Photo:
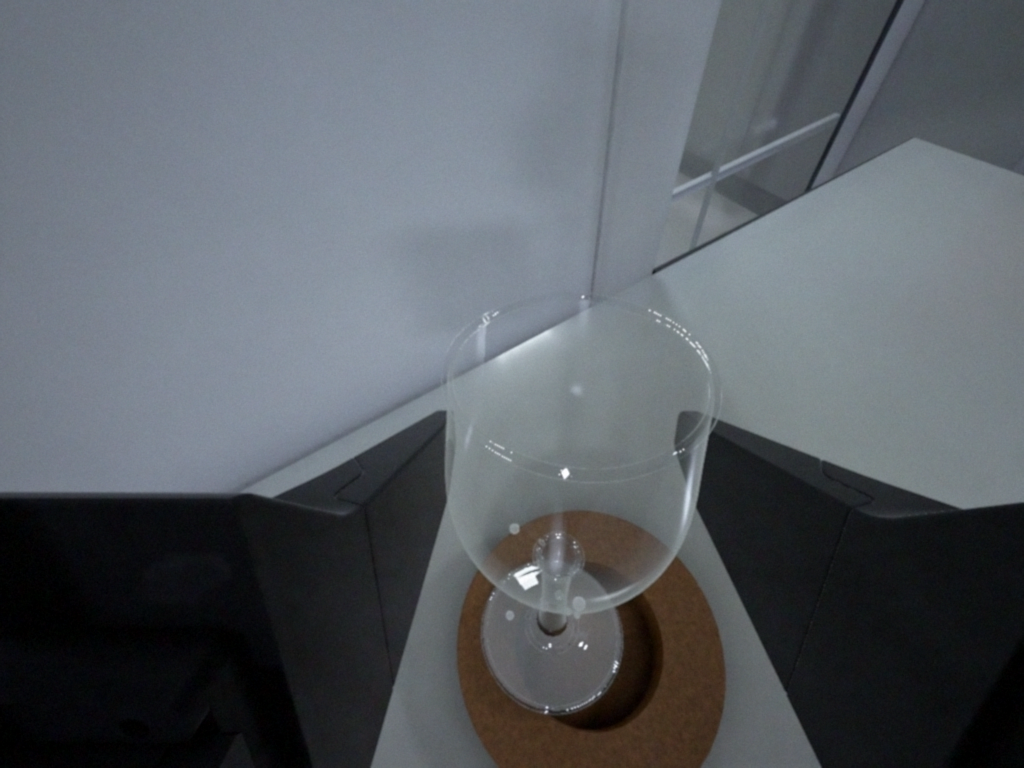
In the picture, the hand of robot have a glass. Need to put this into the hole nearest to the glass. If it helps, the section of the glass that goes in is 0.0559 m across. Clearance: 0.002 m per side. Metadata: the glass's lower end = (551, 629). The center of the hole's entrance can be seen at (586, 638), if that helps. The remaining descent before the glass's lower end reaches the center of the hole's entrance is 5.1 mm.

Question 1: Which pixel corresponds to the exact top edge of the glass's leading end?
(547, 561)
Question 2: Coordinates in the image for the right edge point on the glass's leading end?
(621, 629)
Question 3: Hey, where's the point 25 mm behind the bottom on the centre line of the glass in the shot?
(553, 605)
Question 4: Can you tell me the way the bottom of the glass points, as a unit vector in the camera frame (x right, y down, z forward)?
[0.03, 0.73, 0.69]
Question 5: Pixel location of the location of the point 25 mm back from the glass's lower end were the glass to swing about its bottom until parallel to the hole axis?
(551, 620)
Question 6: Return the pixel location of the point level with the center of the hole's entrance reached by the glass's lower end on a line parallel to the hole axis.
(550, 631)
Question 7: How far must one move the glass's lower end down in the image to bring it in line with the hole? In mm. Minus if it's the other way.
3
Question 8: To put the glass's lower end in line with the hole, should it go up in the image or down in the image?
Down
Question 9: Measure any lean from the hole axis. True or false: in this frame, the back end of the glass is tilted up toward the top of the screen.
True
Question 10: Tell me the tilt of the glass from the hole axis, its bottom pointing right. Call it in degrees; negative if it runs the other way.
-2
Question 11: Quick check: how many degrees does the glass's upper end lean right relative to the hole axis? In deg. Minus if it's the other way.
2
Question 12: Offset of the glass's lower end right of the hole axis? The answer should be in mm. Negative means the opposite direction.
-14
